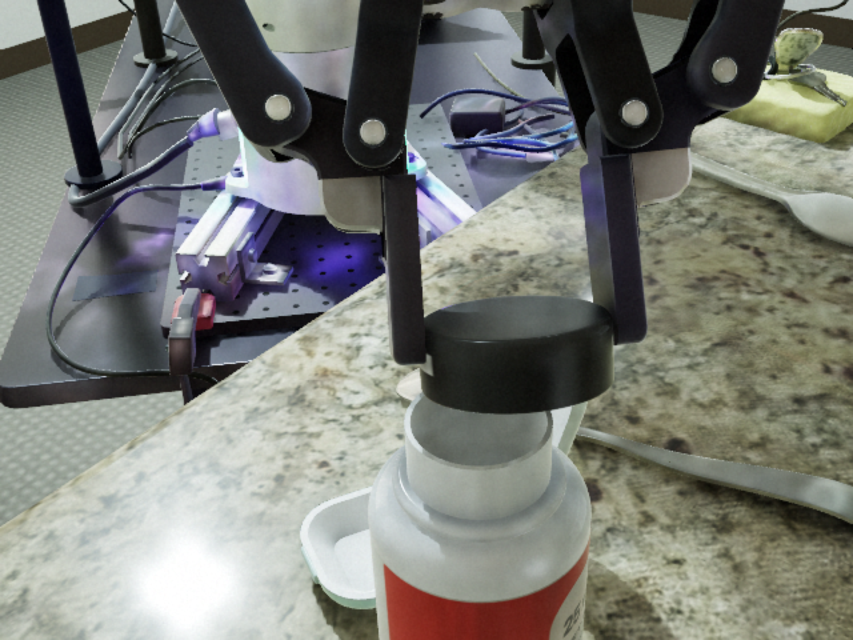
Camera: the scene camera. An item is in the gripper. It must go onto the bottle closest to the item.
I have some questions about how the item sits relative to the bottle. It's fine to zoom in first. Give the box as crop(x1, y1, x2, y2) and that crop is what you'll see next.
crop(310, 180, 740, 610)
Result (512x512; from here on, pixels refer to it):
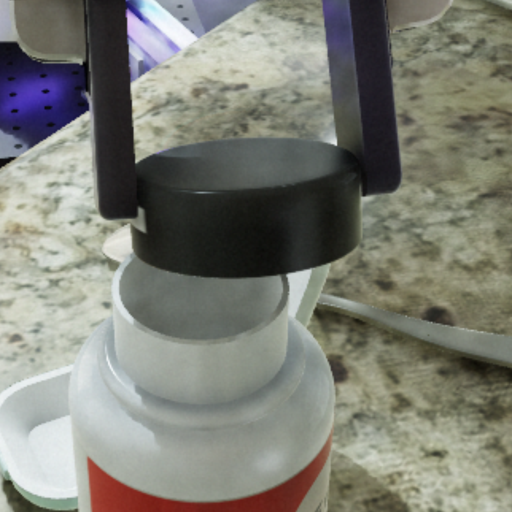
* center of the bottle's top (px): (199, 285)
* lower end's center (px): (246, 241)
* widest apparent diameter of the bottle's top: 176 px
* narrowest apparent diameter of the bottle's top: 111 px
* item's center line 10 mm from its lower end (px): (243, 185)
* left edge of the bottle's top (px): (110, 284)
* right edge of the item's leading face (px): (362, 234)
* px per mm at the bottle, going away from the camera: 3.6
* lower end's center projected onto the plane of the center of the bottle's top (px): (245, 282)
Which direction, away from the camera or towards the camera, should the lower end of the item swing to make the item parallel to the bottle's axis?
away
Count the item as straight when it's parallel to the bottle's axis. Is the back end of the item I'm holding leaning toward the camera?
No.
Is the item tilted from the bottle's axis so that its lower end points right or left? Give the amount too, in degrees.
right, 3.9°
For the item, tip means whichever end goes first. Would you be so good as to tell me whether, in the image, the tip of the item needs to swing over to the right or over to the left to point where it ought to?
It needs to swing 3.9° over to the left.
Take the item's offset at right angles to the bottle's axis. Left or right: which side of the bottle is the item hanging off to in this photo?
right
